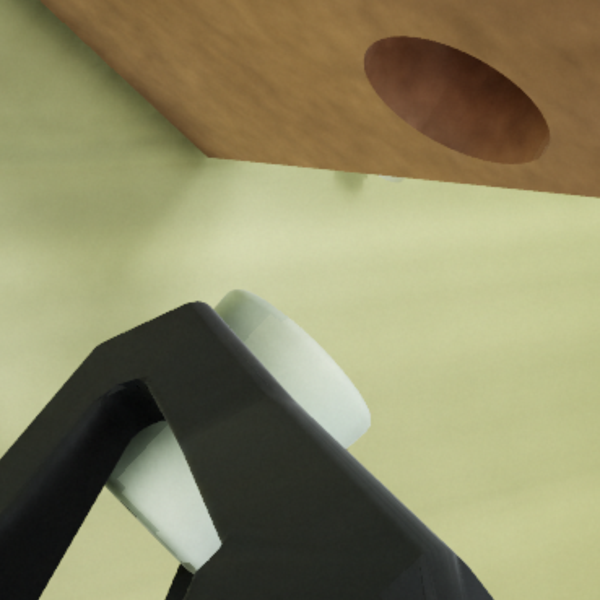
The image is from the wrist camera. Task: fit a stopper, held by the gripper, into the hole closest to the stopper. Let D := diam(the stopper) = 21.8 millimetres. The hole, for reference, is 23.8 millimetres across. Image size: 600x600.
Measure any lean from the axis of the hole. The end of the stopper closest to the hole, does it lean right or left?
It leans right.
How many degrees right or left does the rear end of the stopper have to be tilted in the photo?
13.9° right.
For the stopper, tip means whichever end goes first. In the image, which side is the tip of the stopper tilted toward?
Right
